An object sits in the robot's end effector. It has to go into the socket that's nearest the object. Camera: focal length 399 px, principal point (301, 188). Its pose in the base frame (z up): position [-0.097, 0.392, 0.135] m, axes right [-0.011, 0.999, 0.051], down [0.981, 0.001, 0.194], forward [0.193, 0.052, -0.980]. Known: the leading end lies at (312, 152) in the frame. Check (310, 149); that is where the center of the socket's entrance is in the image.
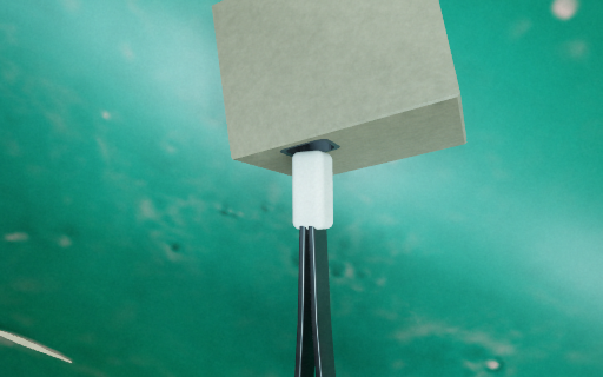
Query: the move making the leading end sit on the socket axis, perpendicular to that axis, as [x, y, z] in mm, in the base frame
[0.1, -0.3, -0.1]
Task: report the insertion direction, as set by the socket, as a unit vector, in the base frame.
[-0.92, -0.14, -0.36]
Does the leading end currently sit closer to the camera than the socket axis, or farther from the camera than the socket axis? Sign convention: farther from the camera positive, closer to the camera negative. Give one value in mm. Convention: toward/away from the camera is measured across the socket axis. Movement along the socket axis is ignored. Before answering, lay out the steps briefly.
Leading end at (312, 152), socket at (310, 149)
Gap along the axis ≈ 0.9 mm
Pushed straight in, it lands at (311, 149)
Its miss has a component of 0.1 px closer to the camera
Scale that way ≈ 1.03 px/mm
Offset = 0.1 / 1.03 = 0.1 mm
=> -0.1
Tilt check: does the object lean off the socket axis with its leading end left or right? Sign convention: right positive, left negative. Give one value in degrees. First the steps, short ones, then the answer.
Leading end at (312, 152)
50 mm back along its center line: (315, 357)
If it were straight, that would be at (346, 361)
The difference has a component of 31.4 px left
At about 4.25 px/mm, that's 31.4 / 4.25 = 7.4 mm
Its rear end leans asin(7.4 / 50) = 9° that way, so its leading end points right
=> +9
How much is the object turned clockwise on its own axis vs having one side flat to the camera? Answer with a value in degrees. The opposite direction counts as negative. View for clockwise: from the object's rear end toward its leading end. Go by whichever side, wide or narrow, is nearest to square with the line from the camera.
-24
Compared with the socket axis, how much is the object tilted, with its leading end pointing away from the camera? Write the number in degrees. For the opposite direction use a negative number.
-5
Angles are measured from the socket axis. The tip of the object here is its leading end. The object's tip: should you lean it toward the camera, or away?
away
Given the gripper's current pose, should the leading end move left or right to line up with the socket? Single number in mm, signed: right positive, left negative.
-0.3
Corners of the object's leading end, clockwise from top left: (289, 151), (321, 148), (334, 153), (304, 155)
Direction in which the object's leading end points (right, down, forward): [-0.01, -1.00, 0.07]
